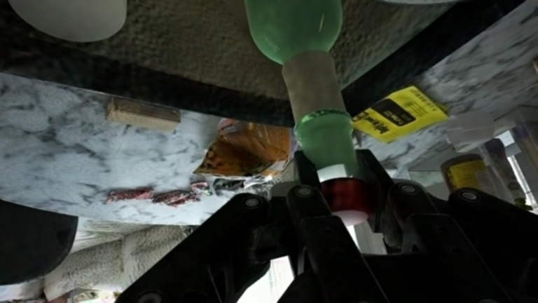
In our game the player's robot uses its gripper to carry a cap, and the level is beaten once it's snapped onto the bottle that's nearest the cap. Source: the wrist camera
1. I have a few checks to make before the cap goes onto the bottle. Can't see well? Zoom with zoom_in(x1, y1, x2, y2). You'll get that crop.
zoom_in(290, 120, 400, 230)
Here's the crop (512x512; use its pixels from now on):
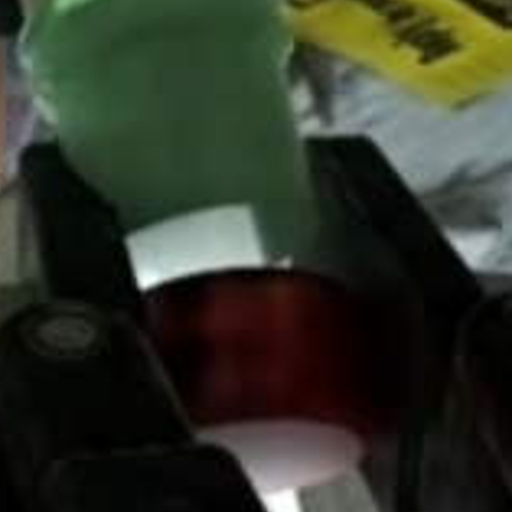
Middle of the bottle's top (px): (205, 251)
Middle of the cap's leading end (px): (221, 321)
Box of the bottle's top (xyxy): [90, 202, 322, 293]
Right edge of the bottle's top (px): (323, 224)
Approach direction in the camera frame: [-0.15, -0.90, 0.41]
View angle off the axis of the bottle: 71°
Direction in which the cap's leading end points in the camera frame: [-0.05, -0.87, 0.50]
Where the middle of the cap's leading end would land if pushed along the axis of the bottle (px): (204, 252)
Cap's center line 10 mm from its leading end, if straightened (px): (247, 427)
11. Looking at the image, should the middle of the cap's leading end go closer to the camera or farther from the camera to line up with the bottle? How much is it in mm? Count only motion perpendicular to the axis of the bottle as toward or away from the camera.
Closer, 0.4 mm
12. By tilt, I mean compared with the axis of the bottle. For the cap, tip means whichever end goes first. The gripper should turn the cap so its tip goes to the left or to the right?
So the tip goes to the left.
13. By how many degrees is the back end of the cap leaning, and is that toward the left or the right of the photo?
4°, toward the left.
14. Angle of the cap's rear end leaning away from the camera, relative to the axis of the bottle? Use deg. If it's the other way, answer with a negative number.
-6
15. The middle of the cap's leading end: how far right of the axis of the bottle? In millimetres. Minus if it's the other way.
-0.1
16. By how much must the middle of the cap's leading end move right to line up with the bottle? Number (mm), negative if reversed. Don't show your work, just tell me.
0.1
